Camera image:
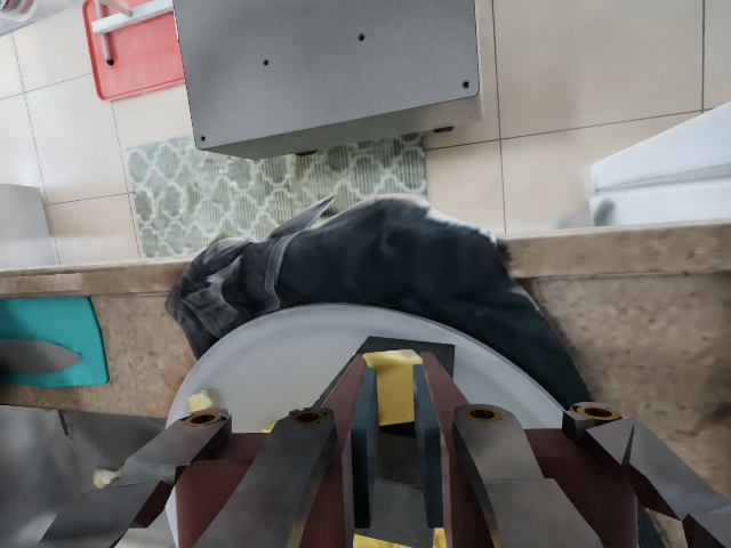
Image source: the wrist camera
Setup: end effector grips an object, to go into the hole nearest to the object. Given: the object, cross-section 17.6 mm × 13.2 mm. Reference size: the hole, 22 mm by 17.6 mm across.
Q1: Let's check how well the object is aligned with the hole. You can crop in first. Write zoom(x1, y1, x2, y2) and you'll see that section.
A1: zoom(270, 300, 500, 530)
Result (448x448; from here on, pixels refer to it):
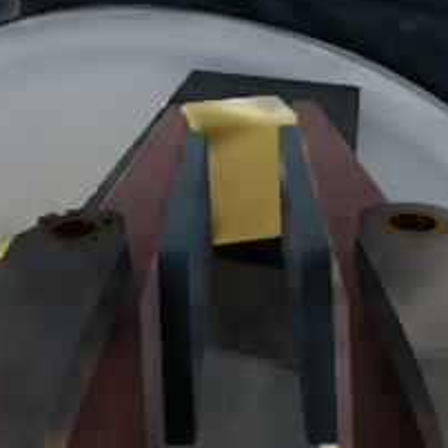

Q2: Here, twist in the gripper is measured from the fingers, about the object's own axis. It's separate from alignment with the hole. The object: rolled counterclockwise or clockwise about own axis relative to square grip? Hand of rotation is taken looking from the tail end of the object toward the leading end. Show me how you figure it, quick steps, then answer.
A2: Across its leading end, its midline runs from (189, 229) to (290, 216)
Square in the fingers, that would run from (188, 221) to (293, 223)
So it's rolled about 16° counterclockwise
Final answer: Counterclockwise

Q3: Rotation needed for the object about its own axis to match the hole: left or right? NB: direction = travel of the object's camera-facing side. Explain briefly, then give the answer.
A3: Across its leading end, its midline runs from (189, 229) to (290, 216)
Matched to the hole, that would run from (190, 216) to (293, 228)
So it's rolled about 27° right
Final answer: Left

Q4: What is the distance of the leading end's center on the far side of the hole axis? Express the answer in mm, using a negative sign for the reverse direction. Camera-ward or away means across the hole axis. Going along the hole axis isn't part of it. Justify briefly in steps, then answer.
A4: Leading end at (240, 222), hole at (241, 234)
Gap along the axis ≈ 8.5 mm
Pushed straight in, it lands at (239, 268)
Its miss has a component of 34.5 px toward the camera
Scale that way ≈ 3.16 px/mm
Offset = 34.5 / 3.16 = 10.9 mm
Final answer: -10.9

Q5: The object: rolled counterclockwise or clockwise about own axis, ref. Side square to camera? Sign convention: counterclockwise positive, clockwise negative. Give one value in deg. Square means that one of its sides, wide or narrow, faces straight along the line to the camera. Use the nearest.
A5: 16

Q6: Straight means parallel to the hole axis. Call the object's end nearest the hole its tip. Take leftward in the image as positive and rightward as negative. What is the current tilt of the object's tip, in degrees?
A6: -2°

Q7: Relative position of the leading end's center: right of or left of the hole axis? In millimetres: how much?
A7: Left, 0.2 mm
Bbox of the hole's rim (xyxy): [170, 203, 306, 271]
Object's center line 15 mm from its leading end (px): (240, 137)
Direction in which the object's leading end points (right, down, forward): [0.02, 0.99, 0.14]
